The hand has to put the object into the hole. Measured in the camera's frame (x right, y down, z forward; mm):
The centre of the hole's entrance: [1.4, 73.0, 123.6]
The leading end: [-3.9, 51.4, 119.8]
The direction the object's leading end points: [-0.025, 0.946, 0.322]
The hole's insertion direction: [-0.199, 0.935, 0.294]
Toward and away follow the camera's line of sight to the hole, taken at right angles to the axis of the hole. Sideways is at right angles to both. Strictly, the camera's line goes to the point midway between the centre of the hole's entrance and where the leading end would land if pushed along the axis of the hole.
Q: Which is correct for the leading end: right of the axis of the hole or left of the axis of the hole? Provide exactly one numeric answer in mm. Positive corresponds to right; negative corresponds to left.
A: -10
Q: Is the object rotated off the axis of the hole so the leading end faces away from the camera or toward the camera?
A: away
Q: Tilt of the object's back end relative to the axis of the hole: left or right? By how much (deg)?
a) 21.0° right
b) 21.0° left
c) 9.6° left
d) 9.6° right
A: c
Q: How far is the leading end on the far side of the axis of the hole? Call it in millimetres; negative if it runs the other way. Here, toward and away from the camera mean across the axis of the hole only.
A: 1
